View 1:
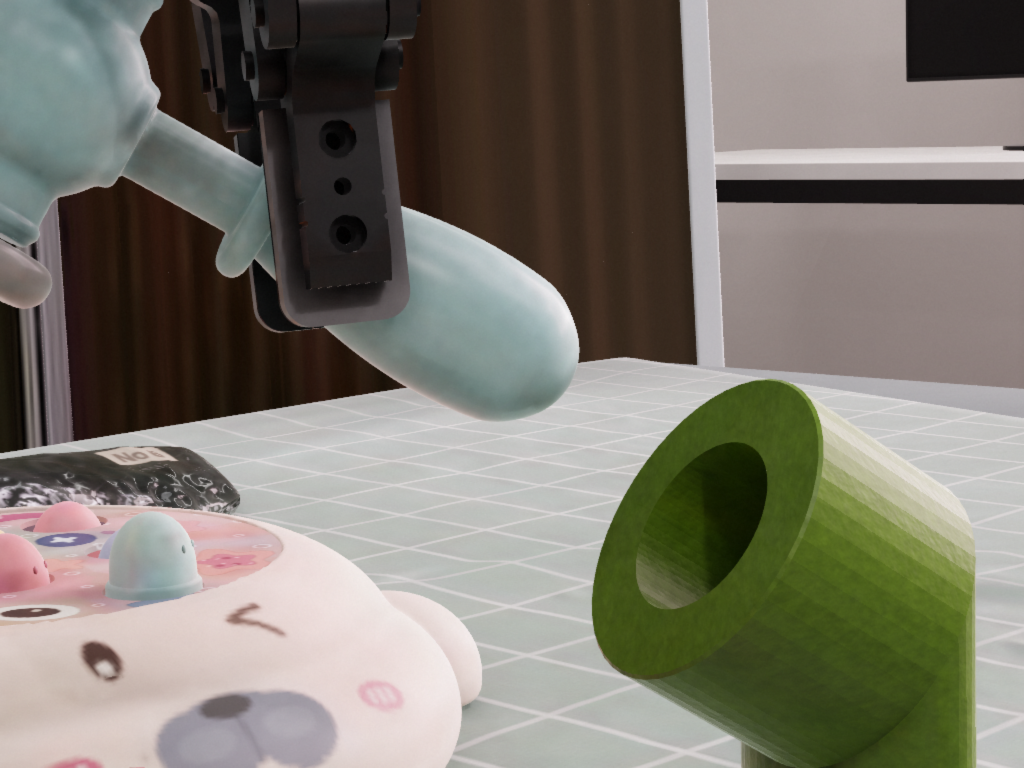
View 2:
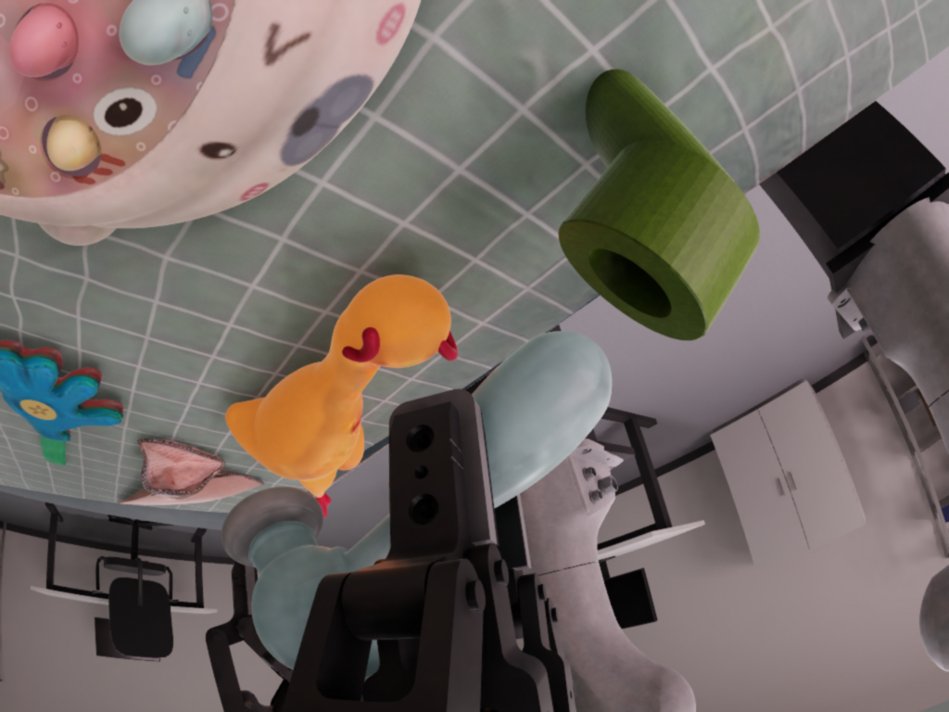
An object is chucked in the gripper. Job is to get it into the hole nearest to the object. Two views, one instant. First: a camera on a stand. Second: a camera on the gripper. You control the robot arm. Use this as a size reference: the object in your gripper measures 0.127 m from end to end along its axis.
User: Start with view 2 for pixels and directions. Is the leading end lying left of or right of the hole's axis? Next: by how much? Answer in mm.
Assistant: Right, 3.2 mm
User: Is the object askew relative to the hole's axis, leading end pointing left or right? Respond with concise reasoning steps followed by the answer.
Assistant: Leading end at (595, 348)
50 mm back along its center line: (468, 473)
If it were straight, that would be at (486, 486)
The difference has a component of 21.9 px left
At about 3.64 px/mm, that's 21.9 / 3.64 = 6.0 mm
Its back end leans asin(6.0 / 50) = 7° that way, so its leading end points right
Final answer: Right
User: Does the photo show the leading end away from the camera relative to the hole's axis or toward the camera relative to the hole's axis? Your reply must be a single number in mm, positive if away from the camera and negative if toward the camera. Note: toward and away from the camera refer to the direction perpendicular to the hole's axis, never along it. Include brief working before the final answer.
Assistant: View 2: leading end at (595, 348), hole at (629, 284)
View 1: leading end at (568, 382), hole at (700, 524)
Let g be the gap along the axis, d the offset away from view 2's camera, and s the offset to the right in view 2
s ≈ 3.2 mm
In view 2 it looks 20.3 mm out along the axis: 0.93 g + 0.36 d = 20.3
In view 1 it looks 34.4 mm out along the axis: 0.86 g - 0.49 d - 0.17 s = 34.4
Solving: g = 29.4 mm, d = -19.7 mm
Final answer: -19.7
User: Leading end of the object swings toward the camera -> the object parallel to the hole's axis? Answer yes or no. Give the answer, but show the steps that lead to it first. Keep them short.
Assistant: If it were straight, the object would be seen about 78° from end-on
It's seen about 67° from end-on
Its back end leans 78 - 67 = 11° toward the camera, so its leading end points away from the camera
Final answer: Yes
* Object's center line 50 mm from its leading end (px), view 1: (333, 252)
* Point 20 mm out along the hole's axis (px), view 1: (618, 473)
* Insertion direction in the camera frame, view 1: [0.77, 0.48, 0.42]
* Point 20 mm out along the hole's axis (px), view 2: (596, 329)
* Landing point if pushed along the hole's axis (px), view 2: (651, 271)
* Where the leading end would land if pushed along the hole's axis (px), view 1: (685, 456)
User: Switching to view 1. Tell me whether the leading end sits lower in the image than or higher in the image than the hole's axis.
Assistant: Higher
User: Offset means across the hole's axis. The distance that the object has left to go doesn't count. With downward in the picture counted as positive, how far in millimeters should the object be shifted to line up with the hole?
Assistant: +9.3 mm
